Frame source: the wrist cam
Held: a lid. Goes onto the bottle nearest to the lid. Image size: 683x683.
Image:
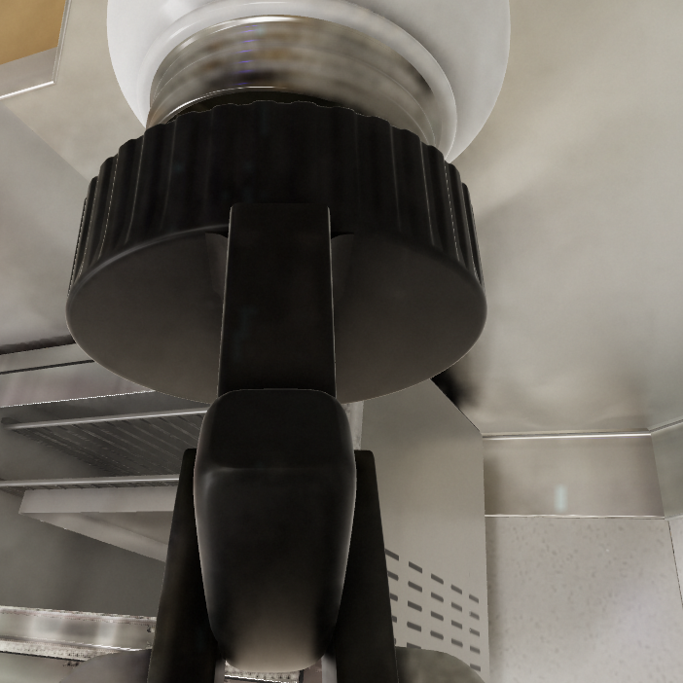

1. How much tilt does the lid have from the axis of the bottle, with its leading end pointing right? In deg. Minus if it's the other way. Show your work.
Leading end at (279, 230)
50 mm back along its center line: (277, 525)
If it were straight, that would be at (233, 523)
The difference has a component of 43.3 px right
At about 7.03 px/mm, that's 43.3 / 7.03 = 6.2 mm
Its back end leans asin(6.2 / 50) = 7° that way, so its leading end points left
So: -7
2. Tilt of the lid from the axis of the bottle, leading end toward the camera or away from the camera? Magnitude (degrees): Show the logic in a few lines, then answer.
If it were straight, the lid would be seen about 58° from end-on
It's seen about 57° from end-on
Its back end leans 58 - 57 = 1° toward the camera, so its leading end points away from the camera
So: 1° away
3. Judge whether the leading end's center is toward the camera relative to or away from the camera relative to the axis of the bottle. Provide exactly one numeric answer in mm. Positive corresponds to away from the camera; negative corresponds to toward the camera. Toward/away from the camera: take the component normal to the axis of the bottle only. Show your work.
Leading end at (279, 230), bottle at (284, 188)
Gap along the axis ≈ 13.0 mm
Pushed straight on, it lands at (288, 174)
Its miss has a component of 14.8 px toward the camera
Scale that way ≈ 3.03 px/mm
Offset = 14.8 / 3.03 = 4.9 mm
So: -4.9
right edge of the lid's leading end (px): (463, 240)
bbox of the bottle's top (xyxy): [143, 85, 432, 263]
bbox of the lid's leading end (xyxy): [85, 98, 471, 316]
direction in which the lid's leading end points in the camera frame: [-0.02, -0.81, 0.58]
